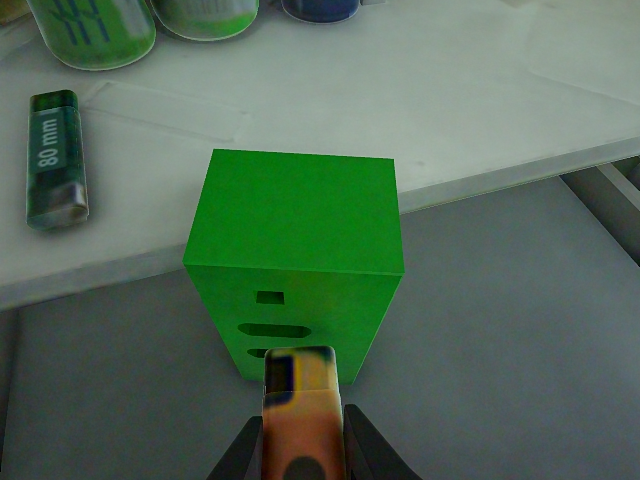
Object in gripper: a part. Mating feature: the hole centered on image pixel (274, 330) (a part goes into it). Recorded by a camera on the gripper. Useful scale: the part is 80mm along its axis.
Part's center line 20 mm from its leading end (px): (302, 416)
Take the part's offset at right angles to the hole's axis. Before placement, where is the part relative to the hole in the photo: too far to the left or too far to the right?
It's too far to the right.
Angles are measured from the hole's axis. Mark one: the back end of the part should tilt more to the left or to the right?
left
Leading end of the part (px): (299, 352)
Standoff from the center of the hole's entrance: 7.2 mm
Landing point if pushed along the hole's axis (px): (301, 330)
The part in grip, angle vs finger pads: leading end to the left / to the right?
Left
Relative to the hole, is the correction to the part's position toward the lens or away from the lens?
Away from the lens
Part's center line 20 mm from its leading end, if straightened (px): (295, 420)
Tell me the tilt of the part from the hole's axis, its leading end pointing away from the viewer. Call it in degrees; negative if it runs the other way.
11
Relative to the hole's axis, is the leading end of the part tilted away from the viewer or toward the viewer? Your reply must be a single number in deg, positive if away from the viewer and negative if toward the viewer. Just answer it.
11
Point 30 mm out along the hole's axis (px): (264, 430)
